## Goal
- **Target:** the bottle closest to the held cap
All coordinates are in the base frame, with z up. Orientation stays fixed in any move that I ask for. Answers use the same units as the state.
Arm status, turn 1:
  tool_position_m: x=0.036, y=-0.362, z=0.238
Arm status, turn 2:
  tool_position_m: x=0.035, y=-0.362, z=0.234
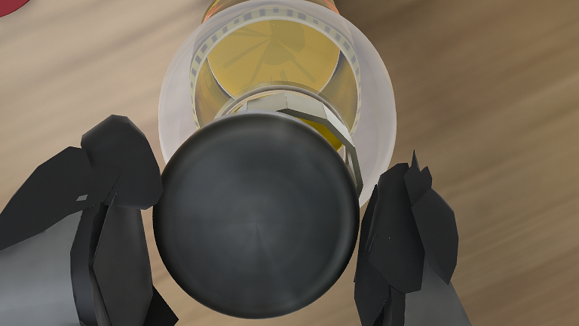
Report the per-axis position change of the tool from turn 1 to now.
x=-0.001, y=0.000, z=-0.004

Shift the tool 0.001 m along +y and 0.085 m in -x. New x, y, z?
x=-0.050, y=-0.361, z=0.234
